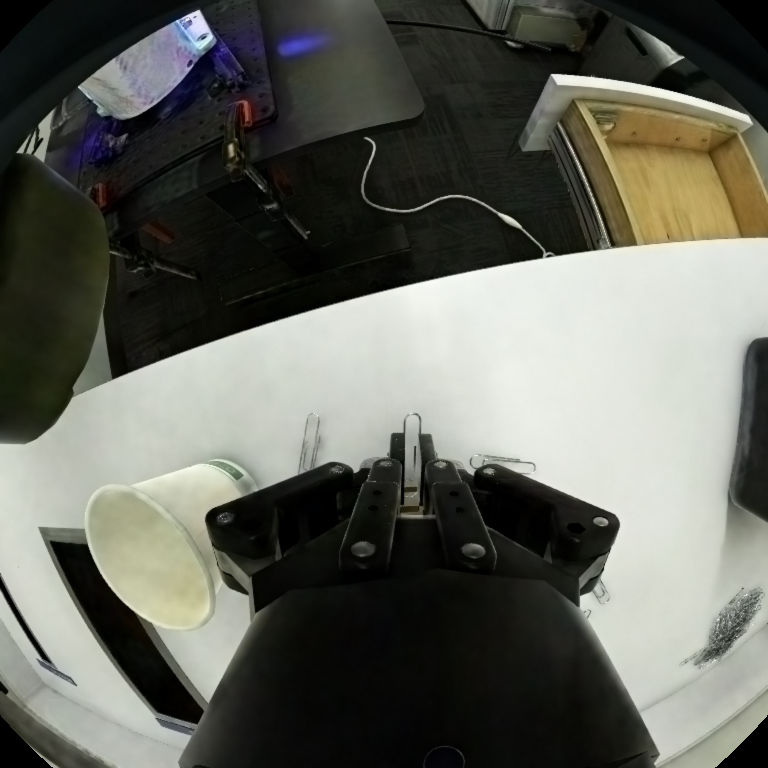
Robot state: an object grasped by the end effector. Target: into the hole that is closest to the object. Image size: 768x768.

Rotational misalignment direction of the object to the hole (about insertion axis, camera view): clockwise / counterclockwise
counterclockwise
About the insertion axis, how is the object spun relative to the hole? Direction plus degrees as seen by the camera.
CCW 10°
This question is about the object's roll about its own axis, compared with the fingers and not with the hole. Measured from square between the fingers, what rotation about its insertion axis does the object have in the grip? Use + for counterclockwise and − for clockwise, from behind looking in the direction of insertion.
11°
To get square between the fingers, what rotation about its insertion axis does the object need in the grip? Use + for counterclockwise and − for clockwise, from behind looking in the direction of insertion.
-11°
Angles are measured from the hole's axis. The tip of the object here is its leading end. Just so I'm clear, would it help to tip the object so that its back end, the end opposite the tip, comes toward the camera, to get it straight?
Yes
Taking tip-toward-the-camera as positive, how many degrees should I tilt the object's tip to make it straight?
-6 degrees
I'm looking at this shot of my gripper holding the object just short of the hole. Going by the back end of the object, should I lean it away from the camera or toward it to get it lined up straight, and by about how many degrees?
Toward the camera, 6°
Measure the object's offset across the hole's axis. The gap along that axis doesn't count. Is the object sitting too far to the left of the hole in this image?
No
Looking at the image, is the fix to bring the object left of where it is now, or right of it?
The fix is to bring it left.
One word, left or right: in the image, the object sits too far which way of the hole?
right
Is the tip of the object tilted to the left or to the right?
The tip is tilted to the left.
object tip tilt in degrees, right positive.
-4
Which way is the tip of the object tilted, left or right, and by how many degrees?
Left, 4 degrees
